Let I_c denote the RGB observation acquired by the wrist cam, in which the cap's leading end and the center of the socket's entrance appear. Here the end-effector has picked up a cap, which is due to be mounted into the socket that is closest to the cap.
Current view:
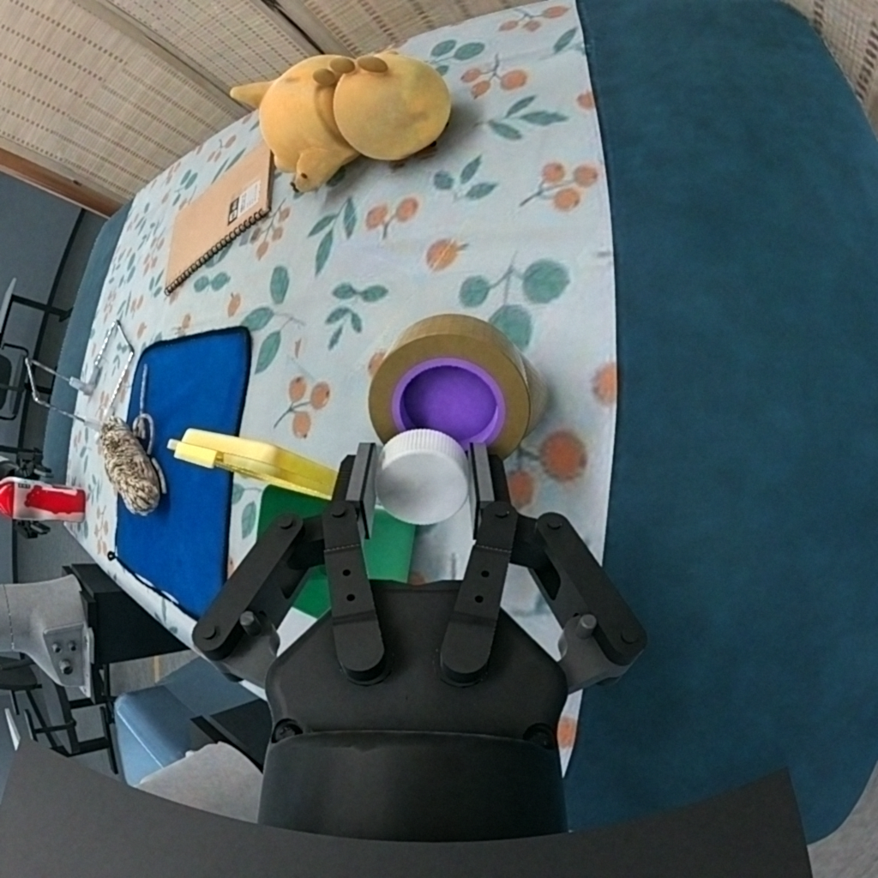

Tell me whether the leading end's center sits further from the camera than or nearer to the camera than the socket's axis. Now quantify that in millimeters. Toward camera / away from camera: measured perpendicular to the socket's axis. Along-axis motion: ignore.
29.4 mm further
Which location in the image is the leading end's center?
x=423, y=467
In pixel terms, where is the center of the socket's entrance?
x=448, y=411
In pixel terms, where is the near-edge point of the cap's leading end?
x=430, y=429
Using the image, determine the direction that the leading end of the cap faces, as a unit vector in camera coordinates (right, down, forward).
[0.00, -0.53, 0.85]
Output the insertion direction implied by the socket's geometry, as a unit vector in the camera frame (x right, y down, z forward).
[0.10, -0.51, 0.85]
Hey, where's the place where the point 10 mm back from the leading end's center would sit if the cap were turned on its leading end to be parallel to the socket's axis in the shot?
x=419, y=481
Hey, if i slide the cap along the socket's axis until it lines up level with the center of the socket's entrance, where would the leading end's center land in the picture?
x=423, y=464
